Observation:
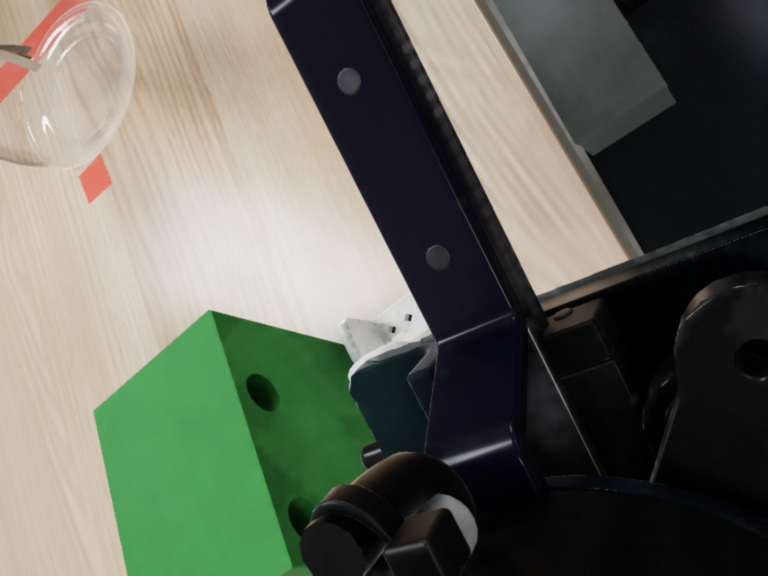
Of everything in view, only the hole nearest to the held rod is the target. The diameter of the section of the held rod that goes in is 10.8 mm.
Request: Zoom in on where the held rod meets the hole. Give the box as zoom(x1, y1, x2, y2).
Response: zoom(210, 400, 380, 570)
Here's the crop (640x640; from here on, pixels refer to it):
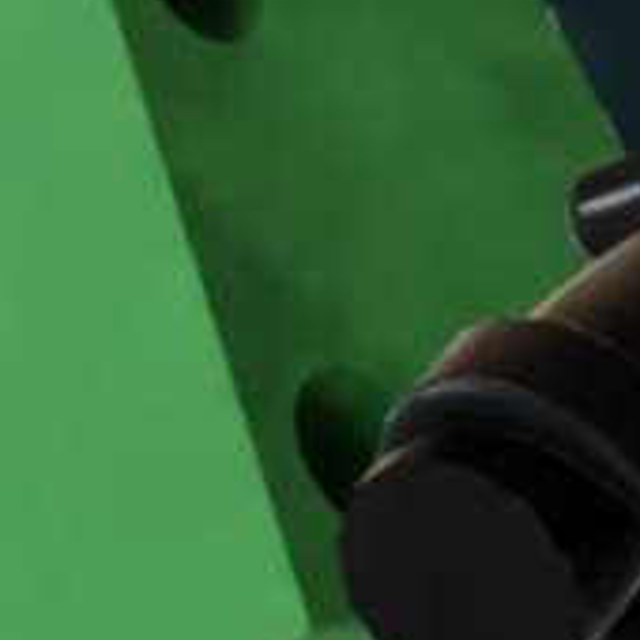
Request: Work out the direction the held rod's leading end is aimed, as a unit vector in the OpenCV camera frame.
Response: [-0.83, 0.37, 0.43]
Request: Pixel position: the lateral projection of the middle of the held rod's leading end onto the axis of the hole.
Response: [628, 272]
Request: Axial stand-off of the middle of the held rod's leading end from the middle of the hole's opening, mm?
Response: 27.1 mm
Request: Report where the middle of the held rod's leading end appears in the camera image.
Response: [581, 225]
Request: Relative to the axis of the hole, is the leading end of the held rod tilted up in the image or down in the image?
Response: Up
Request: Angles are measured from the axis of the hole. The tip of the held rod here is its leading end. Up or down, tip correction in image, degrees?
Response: Down 13°
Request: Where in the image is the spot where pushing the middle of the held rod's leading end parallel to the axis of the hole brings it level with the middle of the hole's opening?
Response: [316, 405]
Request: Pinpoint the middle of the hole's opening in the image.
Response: [361, 449]
